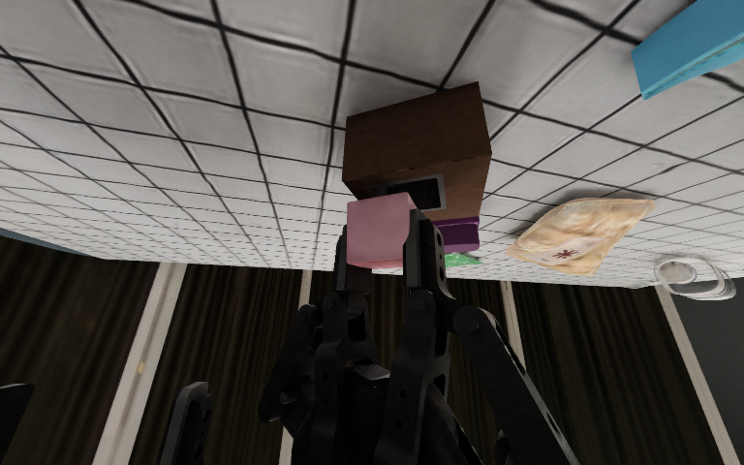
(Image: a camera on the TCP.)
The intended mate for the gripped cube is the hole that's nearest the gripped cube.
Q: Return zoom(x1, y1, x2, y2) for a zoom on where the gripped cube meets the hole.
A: zoom(250, 90, 460, 300)
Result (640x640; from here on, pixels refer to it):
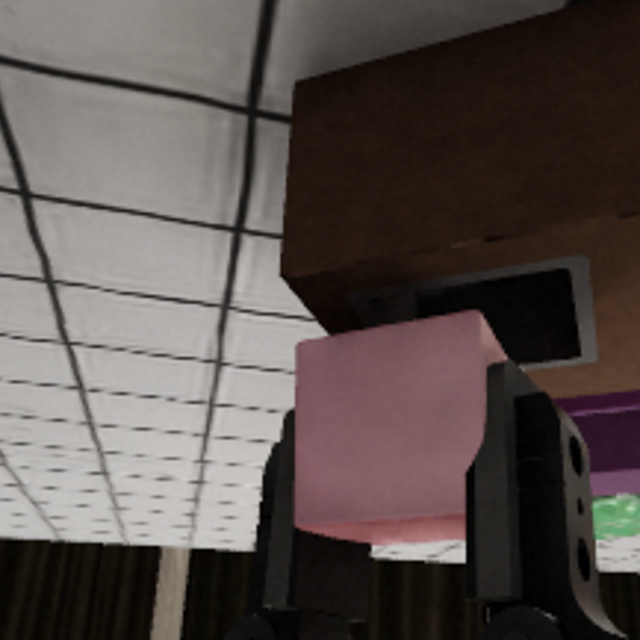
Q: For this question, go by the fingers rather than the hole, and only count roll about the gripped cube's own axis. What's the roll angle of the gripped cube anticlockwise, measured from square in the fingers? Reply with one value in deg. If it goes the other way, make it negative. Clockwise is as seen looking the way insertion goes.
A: -11
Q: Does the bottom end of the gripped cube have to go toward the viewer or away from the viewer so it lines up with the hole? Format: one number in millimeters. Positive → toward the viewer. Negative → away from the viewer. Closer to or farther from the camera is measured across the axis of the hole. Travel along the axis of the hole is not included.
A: +1
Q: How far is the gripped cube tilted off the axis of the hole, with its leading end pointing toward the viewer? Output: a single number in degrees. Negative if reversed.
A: +6
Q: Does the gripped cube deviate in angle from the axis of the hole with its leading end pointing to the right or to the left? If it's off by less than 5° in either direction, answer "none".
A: none
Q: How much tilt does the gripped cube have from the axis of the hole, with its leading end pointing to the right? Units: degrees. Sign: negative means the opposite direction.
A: -2
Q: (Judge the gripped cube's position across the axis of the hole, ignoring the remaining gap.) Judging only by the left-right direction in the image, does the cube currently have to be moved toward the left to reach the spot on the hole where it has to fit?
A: No
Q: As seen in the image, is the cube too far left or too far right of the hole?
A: Too far left
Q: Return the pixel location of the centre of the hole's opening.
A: [481, 330]
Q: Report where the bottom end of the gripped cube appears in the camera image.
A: [412, 356]
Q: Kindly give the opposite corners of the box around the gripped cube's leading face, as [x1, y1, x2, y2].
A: [293, 306, 517, 392]
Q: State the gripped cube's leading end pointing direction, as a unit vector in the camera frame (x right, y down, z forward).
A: [-0.02, -0.97, 0.26]
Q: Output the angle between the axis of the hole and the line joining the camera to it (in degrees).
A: 62°
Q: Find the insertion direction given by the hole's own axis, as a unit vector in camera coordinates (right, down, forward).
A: [0.02, -0.94, 0.35]
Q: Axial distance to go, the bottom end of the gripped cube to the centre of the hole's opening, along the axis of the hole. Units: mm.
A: 4 mm
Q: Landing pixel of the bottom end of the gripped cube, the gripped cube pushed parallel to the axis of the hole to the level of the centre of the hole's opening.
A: [412, 335]
